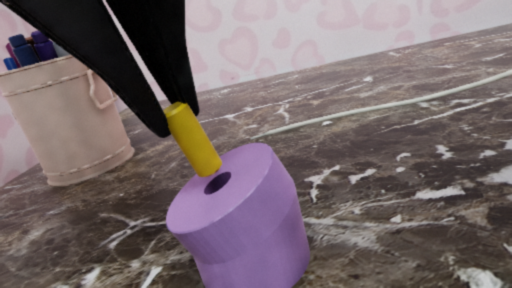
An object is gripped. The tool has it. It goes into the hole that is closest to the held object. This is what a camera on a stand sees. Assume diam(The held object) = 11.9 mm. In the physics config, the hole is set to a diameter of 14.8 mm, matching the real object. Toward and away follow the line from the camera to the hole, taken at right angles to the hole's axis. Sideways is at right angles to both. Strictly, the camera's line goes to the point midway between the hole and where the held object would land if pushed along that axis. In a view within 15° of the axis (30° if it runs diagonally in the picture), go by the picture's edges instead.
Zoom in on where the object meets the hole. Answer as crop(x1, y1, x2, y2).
crop(140, 90, 290, 240)
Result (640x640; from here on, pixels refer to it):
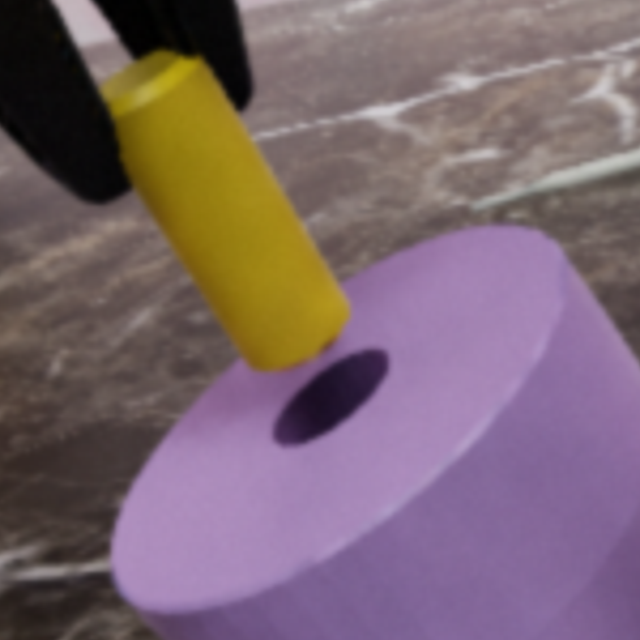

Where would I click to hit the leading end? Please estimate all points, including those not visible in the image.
(303, 341)

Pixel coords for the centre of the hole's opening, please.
(331, 396)

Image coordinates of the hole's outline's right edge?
(387, 352)

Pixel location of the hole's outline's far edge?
(315, 375)

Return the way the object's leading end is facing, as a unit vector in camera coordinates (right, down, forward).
[0.42, 0.80, 0.42]

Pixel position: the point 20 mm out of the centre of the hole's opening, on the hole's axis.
(217, 251)

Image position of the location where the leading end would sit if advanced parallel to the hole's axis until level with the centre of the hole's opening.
(349, 400)

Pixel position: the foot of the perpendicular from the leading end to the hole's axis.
(285, 338)

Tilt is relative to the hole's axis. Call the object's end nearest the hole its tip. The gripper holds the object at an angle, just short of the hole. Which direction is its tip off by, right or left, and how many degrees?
Left, 6 degrees

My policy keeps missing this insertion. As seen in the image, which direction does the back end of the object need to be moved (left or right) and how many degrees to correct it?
Left, 6 degrees

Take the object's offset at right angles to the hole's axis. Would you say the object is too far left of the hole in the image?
No

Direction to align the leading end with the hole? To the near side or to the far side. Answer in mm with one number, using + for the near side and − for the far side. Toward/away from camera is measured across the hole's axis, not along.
-4.1

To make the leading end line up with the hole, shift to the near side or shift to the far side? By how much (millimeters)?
far side, 4.1 mm

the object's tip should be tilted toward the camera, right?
yes

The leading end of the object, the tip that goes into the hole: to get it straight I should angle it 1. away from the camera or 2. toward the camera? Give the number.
2
